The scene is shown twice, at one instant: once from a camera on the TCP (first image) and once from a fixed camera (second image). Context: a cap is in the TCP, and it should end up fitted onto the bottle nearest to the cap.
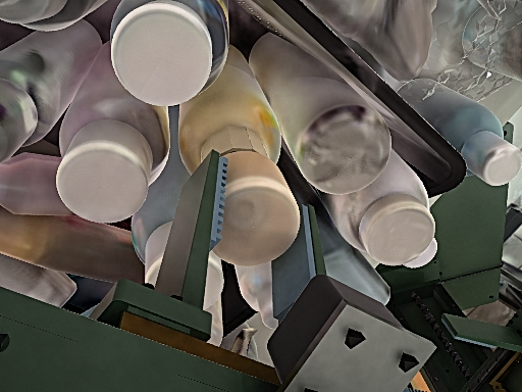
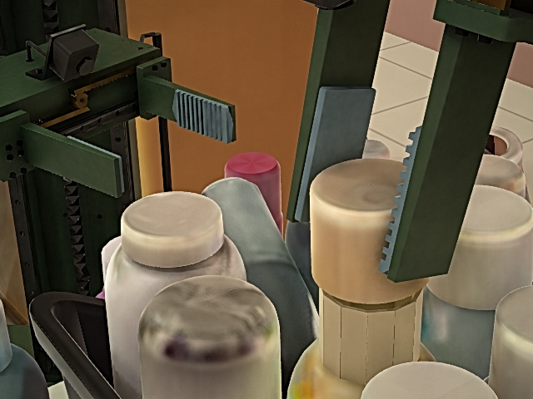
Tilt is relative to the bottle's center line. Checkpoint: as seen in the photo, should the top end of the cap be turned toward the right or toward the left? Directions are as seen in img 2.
right
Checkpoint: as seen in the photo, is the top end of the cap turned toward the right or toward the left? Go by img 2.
left
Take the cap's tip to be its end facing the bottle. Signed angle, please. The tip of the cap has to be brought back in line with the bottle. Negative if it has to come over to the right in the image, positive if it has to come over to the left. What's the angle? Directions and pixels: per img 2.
3°
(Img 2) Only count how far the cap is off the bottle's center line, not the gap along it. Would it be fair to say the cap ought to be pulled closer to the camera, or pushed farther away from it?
pulled
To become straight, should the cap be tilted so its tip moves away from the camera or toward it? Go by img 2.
It should be tilted so its tip moves toward the camera.
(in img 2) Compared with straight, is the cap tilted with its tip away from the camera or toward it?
It's tilted with its tip away from the camera.
